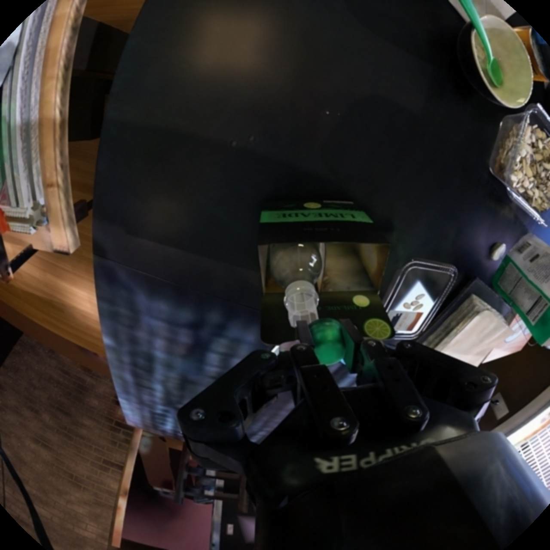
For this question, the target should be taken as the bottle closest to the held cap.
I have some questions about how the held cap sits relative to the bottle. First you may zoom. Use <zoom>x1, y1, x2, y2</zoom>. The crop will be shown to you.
<zoom>280, 280, 380, 380</zoom>
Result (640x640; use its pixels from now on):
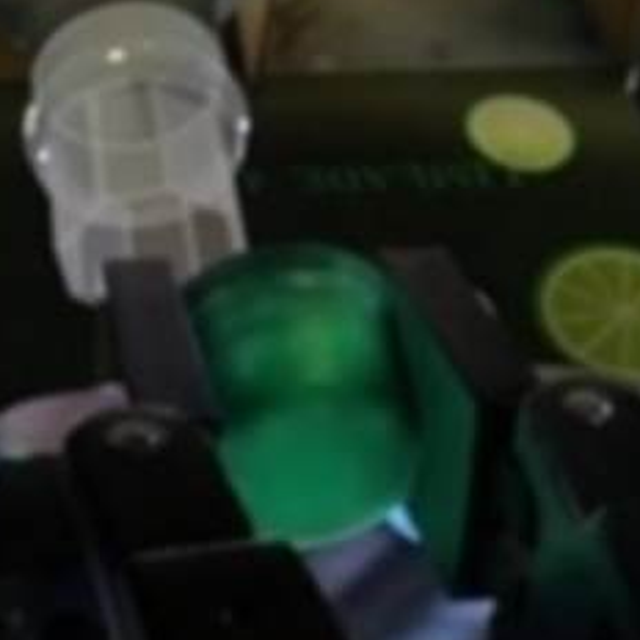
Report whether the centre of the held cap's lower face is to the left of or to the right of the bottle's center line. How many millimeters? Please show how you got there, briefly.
Leading end at (275, 325), bottle at (153, 254)
Gap along the axis ≈ 7.4 mm
Pushed straight on, it lands at (265, 275)
Its miss has a component of 106.6 px to the right
Scale that way ≈ 9.27 px/mm
Offset = 106.6 / 9.27 = 11.5 mm
Answer: right, 11.5 mm
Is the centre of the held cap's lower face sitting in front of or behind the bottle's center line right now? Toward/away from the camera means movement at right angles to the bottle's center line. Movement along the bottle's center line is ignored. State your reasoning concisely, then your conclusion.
Leading end at (275, 325), bottle at (153, 254)
Gap along the axis ≈ 7.4 mm
Pushed straight on, it lands at (265, 275)
Its miss has a component of 40.0 px away from the viewer
Scale that way ≈ 6.28 px/mm
Offset = 40.0 / 6.28 = 6.4 mm
Answer: behind
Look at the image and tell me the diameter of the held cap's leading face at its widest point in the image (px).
238 px
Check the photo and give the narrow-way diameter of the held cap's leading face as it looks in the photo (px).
155 px
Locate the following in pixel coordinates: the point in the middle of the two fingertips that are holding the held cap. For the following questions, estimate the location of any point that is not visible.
(267, 335)
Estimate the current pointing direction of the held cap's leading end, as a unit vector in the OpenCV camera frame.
[0.00, -0.57, 0.82]
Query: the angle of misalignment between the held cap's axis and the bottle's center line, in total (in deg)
1°
